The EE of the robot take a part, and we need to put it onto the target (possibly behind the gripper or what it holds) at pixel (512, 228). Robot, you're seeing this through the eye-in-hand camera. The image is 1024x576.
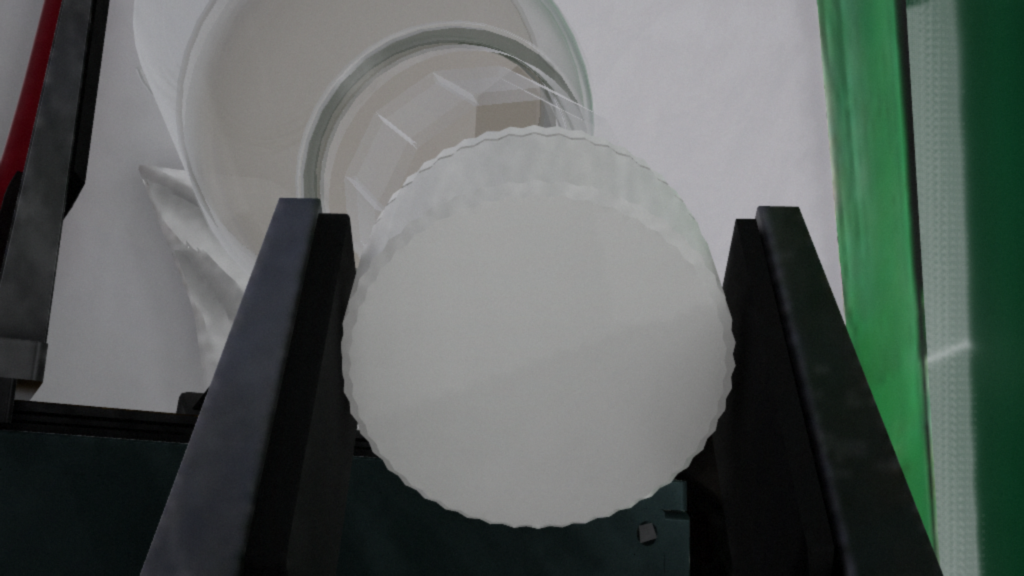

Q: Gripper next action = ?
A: Swing the part's back end 21.4 degrees to the right and 3.6 degrees toward the top of the picture, pivoting on its leading end. Shift the part 4.8 mm toward the top of the picture. Then slide it straight on.
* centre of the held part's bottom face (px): (535, 291)
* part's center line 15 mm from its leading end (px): (536, 355)
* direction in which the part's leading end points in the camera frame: [0.01, -0.42, 0.91]
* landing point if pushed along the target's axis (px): (509, 268)
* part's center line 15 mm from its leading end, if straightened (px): (592, 342)
